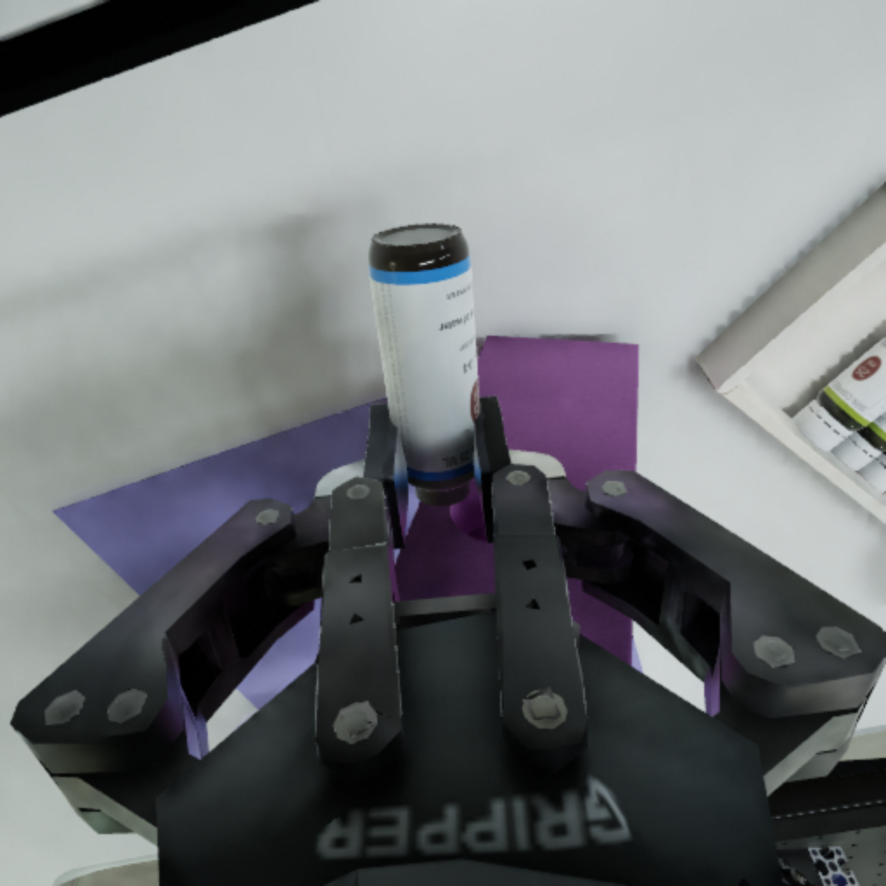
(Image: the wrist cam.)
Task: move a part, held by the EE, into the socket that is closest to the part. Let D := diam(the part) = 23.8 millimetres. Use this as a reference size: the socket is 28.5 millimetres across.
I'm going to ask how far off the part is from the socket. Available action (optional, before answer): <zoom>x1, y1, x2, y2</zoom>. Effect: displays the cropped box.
<zoom>190, 100, 680, 590</zoom>
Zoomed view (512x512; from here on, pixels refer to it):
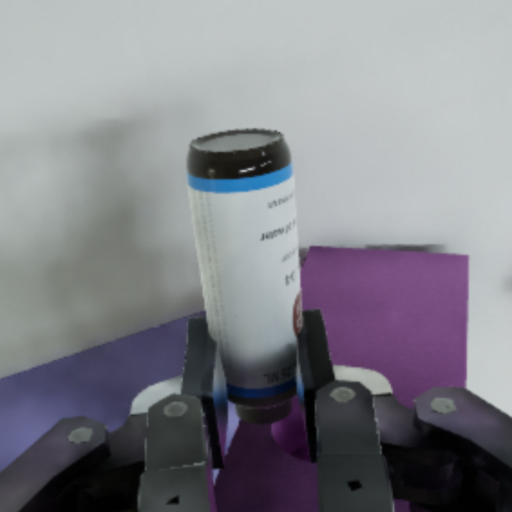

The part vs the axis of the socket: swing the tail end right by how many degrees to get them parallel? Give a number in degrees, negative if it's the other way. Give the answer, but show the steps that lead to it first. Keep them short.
Leading end at x=264, y=406
50 mm back along its center line: x=246, y=232
If it were straight, that would be at x=248, y=242
The difference has a component of 2.9 px left
At about 4.33 px/mm, that's 2.9 / 4.33 = 0.7 mm
Its tail end leans asin(0.7 / 50) = 1° that way, so its leading end points right
Answer: 1

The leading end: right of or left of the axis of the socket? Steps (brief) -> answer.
Leading end at x=264, y=406, socket at x=321, y=425
Gap along the axis ≈ 9.0 mm
Pushed straight in, it lands at x=266, y=430
Its miss has a component of 55.6 px left
Scale that way ≈ 3.55 px/mm
Offset = 55.6 / 3.55 = 15.7 mm
Answer: left

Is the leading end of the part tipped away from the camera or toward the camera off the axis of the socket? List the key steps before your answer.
Leading end at x=264, y=406
50 mm back along its center line: x=246, y=232
If it were straight, that would be at x=248, y=242
The difference has a component of 11.5 px away from the camera
At about 2.03 px/mm, that's 11.5 / 2.03 = 5.7 mm
Its tail end leans asin(5.7 / 50) = 7° that way, so its leading end points toward the camera
Answer: toward
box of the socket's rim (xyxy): [271, 392, 372, 462]
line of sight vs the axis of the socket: 46°
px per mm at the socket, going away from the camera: 2.5
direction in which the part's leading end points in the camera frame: [0.08, 0.85, 0.52]
